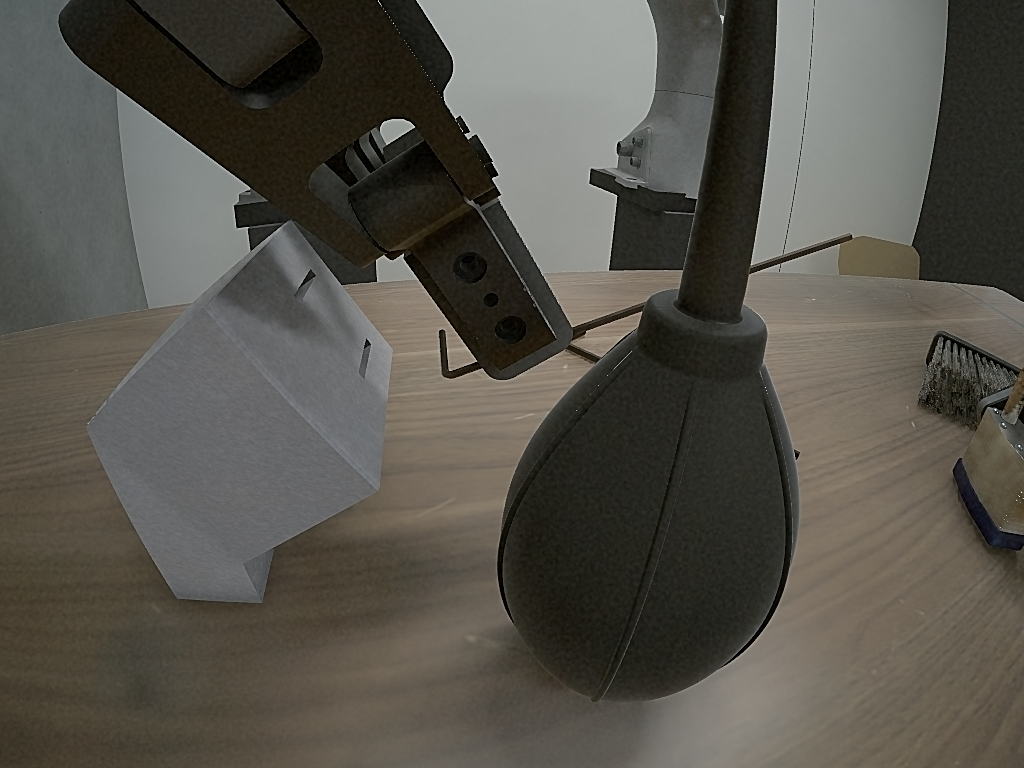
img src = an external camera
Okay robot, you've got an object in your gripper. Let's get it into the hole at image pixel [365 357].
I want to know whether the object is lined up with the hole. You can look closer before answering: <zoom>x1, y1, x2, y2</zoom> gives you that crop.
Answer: <zoom>270, 60, 700, 490</zoom>
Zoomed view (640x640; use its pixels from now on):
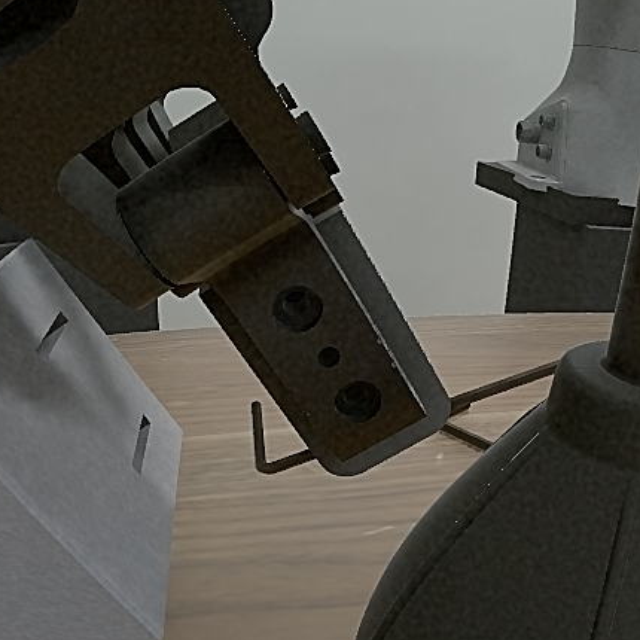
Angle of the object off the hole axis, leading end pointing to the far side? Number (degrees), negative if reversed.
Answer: -3
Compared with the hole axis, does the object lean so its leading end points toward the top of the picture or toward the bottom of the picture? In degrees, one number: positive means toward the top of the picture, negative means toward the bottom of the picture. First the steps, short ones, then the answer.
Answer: Leading end at [251, 440]
50 mm back along its center line: [526, 341]
If it were straight, that would be at [506, 290]
The difference has a component of 55.8 px toward the bottom of the picture
At about 5.93 px/mm, that's 55.8 / 5.93 = 9.4 mm
Its back end leans asin(9.4 / 50) = 11° that way, so its leading end points toward the top of the picture
Final answer: 11
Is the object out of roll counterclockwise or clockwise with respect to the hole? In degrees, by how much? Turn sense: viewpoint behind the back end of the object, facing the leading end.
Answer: counterclockwise, 11 deg
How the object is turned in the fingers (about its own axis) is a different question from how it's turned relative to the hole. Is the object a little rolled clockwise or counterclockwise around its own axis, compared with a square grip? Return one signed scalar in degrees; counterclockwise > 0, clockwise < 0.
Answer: 10
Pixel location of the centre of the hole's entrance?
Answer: [141, 442]
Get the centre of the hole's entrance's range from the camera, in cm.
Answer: 13.7 cm
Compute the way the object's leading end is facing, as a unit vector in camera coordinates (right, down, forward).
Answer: [-0.94, 0.34, 0.06]
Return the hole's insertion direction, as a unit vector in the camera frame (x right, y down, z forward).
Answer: [-0.86, 0.49, 0.15]
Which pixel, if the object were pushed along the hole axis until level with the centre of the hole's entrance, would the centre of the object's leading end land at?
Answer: [168, 491]
